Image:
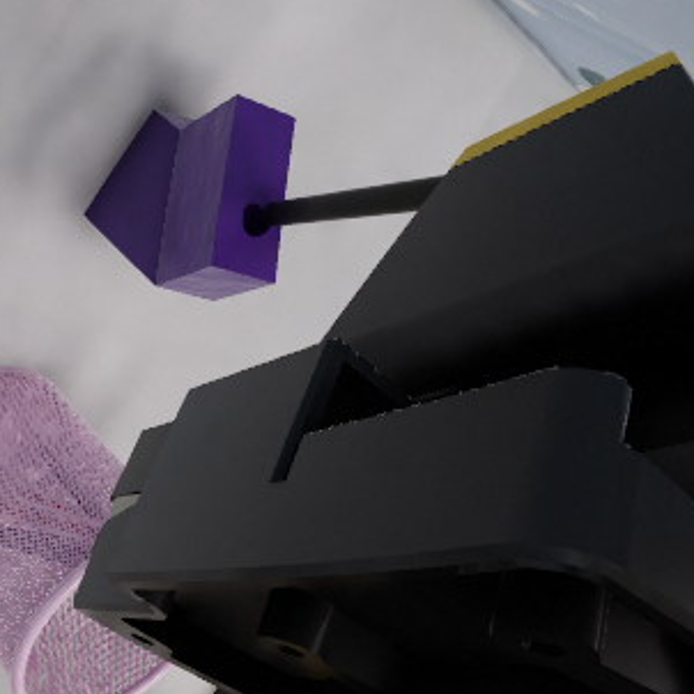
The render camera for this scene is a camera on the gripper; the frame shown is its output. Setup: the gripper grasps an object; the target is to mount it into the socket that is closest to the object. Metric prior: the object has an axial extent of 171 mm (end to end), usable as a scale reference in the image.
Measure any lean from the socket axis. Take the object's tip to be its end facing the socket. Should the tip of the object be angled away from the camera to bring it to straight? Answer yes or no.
no

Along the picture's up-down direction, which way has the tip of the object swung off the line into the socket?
Upward

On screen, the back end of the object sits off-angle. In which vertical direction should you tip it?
Up

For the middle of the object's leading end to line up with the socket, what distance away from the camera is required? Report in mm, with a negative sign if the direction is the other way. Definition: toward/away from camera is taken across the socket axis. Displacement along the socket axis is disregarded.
-4.3

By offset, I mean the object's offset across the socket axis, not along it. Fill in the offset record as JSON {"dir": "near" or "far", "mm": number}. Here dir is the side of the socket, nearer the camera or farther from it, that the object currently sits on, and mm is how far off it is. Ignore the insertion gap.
{"dir": "far", "mm": 4.3}

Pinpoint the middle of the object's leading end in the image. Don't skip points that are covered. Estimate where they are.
(274, 214)

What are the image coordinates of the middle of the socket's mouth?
(255, 220)

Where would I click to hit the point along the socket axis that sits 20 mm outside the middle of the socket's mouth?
(292, 206)

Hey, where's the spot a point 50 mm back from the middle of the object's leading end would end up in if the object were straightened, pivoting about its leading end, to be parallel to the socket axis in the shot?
(378, 173)

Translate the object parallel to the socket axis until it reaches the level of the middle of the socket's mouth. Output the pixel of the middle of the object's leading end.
(267, 217)

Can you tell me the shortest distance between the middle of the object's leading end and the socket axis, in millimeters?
4.4 mm

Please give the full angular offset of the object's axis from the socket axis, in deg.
11°
